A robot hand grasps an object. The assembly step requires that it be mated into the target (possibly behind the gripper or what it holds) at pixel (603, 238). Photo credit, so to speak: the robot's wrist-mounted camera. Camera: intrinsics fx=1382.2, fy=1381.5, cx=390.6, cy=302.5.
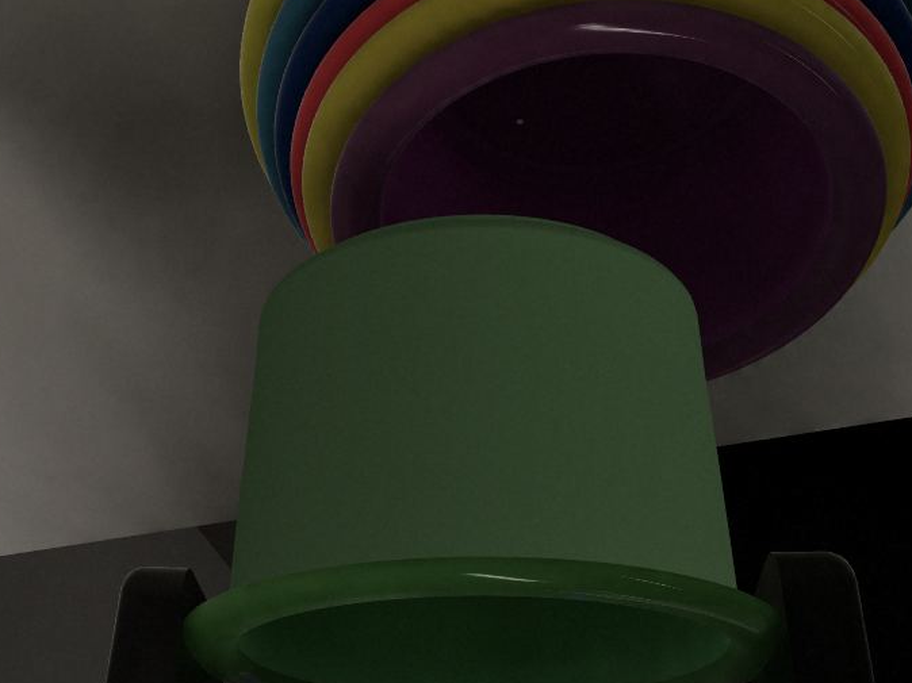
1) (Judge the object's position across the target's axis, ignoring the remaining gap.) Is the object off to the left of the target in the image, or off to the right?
It's off to the left.
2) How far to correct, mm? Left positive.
-13.6 mm
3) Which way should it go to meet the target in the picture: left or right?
Right
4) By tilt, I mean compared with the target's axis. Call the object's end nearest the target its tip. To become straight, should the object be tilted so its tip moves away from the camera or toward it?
It should be tilted so its tip moves away from the camera.
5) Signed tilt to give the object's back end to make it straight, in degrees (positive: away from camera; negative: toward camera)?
-14°
